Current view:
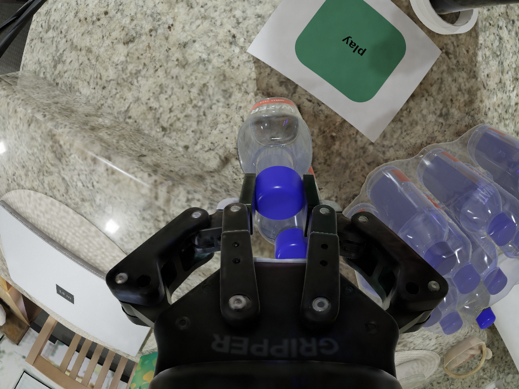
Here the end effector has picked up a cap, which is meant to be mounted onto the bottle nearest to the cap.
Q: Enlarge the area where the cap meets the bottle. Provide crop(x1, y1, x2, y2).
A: crop(240, 130, 340, 230)
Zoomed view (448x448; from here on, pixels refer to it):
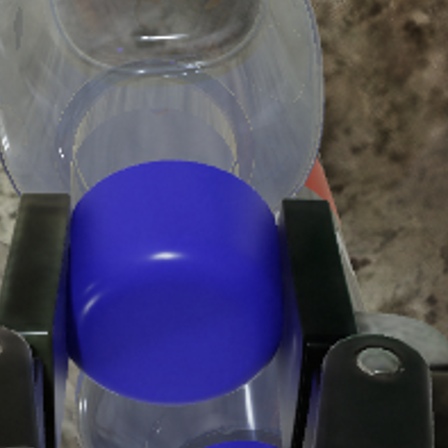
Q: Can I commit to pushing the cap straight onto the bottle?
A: Not yet. Swing the cap's back end 15.5° toward the camera, pivoting on its leading end. Move the cap 2.6 mm left and 5.9 mm toward the camera. Then slide it straight on.
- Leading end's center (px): (171, 244)
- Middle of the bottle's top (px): (153, 189)
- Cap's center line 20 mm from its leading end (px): (171, 344)
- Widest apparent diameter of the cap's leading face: 214 px
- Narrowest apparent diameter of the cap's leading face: 161 px
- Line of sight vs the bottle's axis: 23.0°
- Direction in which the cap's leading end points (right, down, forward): [0.05, -0.69, 0.73]
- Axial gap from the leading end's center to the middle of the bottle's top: 6.5 mm
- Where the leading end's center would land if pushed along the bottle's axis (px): (171, 225)
